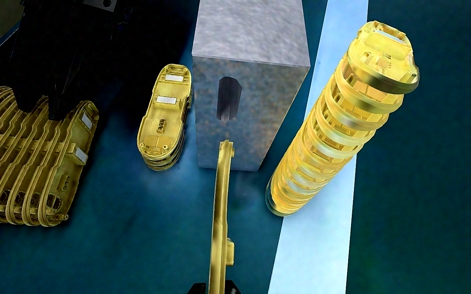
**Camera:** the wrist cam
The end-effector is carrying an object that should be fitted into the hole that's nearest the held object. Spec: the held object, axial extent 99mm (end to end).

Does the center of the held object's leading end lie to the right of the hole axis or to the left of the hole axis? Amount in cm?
0.00 cm
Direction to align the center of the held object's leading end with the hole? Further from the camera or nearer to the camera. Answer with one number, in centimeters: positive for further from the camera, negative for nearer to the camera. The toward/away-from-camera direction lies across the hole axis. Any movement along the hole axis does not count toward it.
0.31
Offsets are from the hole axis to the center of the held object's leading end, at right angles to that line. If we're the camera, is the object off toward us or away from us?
toward us
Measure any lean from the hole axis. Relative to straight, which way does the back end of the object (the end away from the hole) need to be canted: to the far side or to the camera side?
Camera side
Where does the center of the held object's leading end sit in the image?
x=226, y=142
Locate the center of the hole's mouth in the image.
x=228, y=101
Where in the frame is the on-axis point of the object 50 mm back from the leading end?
x=220, y=259
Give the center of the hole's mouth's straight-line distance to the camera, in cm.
13.3 cm
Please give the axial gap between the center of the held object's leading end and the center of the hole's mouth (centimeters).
2.56 cm
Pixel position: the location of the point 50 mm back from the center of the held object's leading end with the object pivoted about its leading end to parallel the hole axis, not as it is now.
x=219, y=261
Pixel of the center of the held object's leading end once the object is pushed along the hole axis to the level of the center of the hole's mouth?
x=228, y=97
